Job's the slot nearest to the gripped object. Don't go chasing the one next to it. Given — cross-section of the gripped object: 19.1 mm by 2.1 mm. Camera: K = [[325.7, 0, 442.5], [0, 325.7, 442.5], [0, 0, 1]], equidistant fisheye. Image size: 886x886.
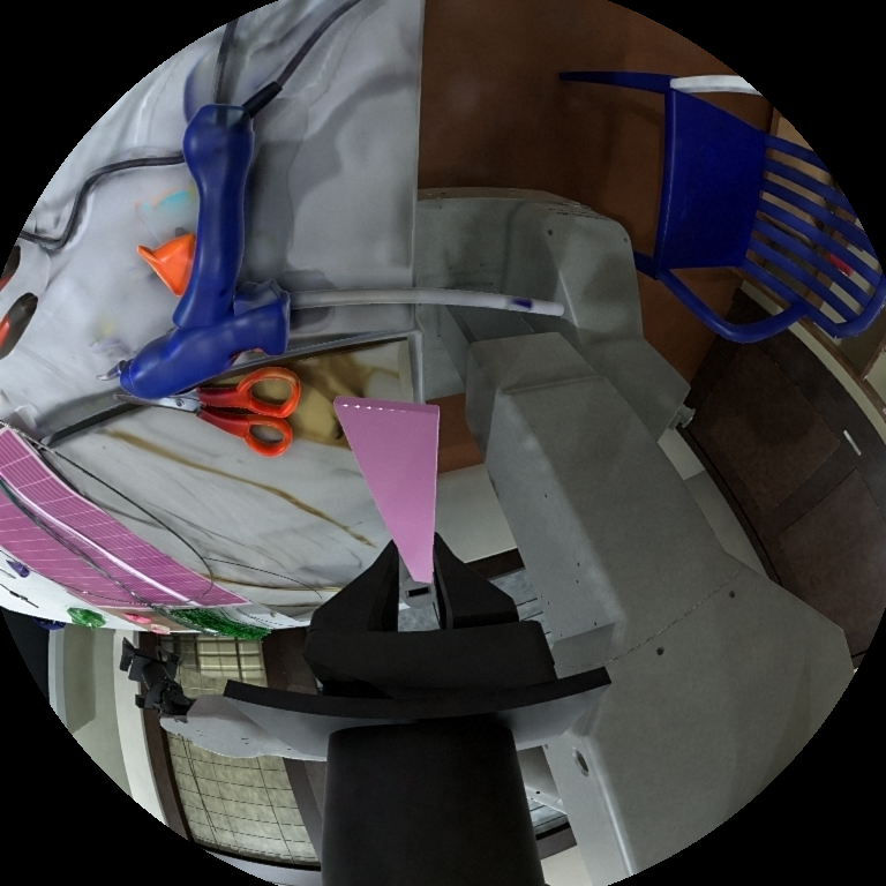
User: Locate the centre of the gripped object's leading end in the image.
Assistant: (422, 581)
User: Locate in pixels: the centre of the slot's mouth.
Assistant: (418, 592)
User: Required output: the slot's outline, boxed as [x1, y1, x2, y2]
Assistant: [407, 586, 429, 597]
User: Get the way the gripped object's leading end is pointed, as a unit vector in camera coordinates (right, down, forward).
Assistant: [-0.04, 0.49, 0.87]
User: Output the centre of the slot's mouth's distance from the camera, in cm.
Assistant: 38.6 cm
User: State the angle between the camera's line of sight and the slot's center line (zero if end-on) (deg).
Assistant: 1°
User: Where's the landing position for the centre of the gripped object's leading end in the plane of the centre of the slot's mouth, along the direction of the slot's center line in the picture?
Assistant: (422, 581)
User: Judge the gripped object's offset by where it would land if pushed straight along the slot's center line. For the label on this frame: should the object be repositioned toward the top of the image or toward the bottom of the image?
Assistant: Bottom
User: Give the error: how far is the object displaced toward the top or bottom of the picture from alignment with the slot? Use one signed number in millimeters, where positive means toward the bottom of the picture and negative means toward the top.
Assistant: -13 mm
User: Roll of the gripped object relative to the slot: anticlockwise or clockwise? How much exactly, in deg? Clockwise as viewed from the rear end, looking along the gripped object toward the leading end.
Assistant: Clockwise, 21°
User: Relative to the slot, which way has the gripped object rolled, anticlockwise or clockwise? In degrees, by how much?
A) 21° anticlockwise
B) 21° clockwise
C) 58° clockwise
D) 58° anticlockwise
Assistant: B
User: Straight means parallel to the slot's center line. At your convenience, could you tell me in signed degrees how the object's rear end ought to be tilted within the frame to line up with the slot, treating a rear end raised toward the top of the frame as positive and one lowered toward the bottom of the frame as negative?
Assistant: -5°
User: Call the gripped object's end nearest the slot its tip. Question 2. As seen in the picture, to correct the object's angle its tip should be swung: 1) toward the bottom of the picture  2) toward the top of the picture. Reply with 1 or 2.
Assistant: 2
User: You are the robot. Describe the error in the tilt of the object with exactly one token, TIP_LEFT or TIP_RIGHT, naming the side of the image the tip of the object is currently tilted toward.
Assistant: TIP_RIGHT
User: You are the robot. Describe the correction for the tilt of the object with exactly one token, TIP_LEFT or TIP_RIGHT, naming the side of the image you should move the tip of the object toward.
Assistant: TIP_LEFT
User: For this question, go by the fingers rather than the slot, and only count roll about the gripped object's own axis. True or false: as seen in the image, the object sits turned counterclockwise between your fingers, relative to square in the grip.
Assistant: False
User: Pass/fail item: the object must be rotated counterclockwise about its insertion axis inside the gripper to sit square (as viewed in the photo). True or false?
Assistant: True
